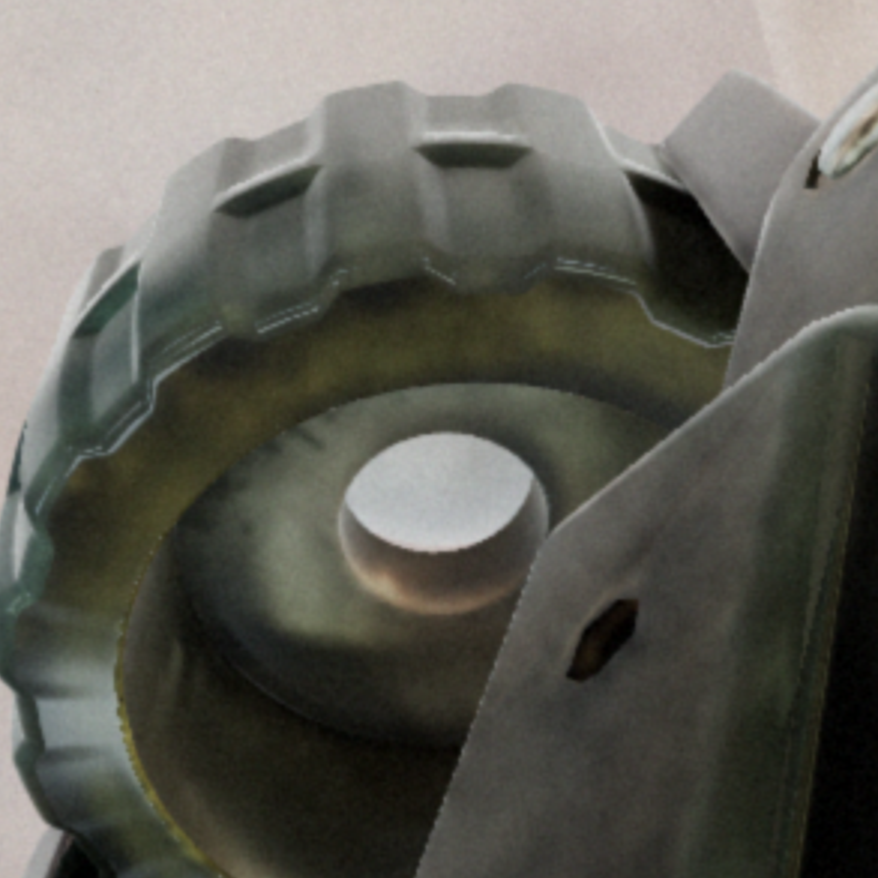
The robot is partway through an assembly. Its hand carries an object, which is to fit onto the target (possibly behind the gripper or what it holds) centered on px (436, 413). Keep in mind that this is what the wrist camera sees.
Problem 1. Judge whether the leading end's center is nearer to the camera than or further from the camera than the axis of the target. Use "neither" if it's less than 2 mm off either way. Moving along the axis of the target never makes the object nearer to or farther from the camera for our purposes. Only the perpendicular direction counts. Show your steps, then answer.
Leading end at (435, 462), target at (436, 413)
Gap along the axis ≈ 3.2 mm
Pushed straight on, it lands at (436, 445)
Its miss has a component of 32.3 px further from the camera
Scale that way ≈ 11.7 px/mm
Offset = 32.3 / 11.7 = 2.8 mm
Answer: further
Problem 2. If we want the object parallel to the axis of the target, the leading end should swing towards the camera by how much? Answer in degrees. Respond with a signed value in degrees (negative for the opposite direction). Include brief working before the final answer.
Leading end at (435, 462)
20 mm back along its center line: (453, 605)
If it were straight, that would be at (427, 585)
The difference has a component of 19.1 px further from the camera
At about 13.44 px/mm, that's 19.1 / 13.44 = 1.4 mm
Its tail end leans asin(1.4 / 20) = 4° that way, so its leading end points nearer to the camera
Answer: -4
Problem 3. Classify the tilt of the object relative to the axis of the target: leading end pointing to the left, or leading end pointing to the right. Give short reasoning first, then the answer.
Leading end at (435, 462)
20 mm back along its center line: (453, 605)
If it were straight, that would be at (427, 585)
The difference has a component of 27.7 px to the right
At about 15.25 px/mm, that's 27.7 / 15.25 = 1.8 mm
Its tail end leans asin(1.8 / 20) = 5° that way, so its leading end points to the left
Answer: left
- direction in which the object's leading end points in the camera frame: [-0.01, -0.44, 0.90]
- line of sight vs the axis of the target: 22°
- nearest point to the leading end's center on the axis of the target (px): (435, 429)
